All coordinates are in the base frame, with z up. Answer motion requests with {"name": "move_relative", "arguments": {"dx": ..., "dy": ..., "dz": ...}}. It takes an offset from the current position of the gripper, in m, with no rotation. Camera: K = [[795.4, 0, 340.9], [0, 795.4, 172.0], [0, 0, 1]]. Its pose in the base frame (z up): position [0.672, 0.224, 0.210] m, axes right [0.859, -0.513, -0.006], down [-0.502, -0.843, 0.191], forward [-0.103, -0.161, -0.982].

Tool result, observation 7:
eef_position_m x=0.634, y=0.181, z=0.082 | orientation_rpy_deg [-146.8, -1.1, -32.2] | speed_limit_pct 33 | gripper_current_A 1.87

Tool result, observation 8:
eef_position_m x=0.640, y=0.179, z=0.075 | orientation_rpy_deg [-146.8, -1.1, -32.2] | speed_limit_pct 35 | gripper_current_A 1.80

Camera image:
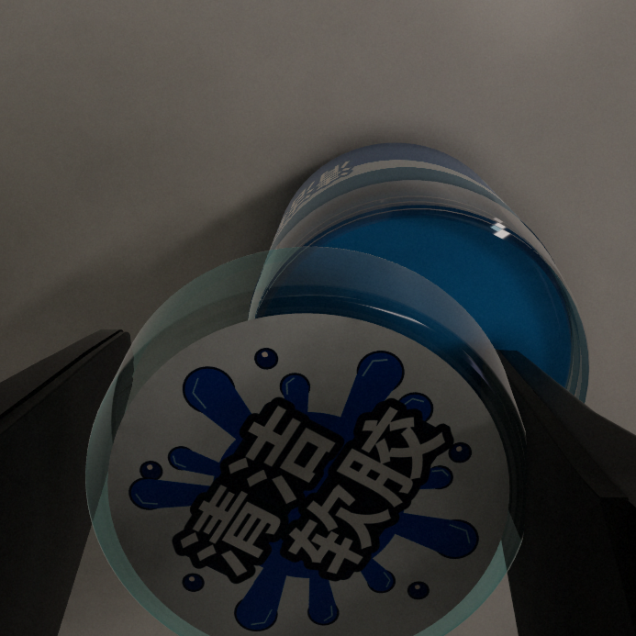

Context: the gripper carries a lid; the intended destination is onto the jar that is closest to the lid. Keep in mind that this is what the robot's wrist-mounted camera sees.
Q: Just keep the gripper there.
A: {"name": "move_relative", "arguments": {"dx": 0.000, "dy": 0.000, "dz": 0.000}}

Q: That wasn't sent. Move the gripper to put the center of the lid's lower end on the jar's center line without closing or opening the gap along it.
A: {"name": "move_relative", "arguments": {"dx": 0.017, "dy": -0.007, "dz": 0.000}}

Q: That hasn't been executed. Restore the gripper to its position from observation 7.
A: {"name": "move_relative", "arguments": {"dx": -0.006, "dy": 0.002, "dz": 0.007}}
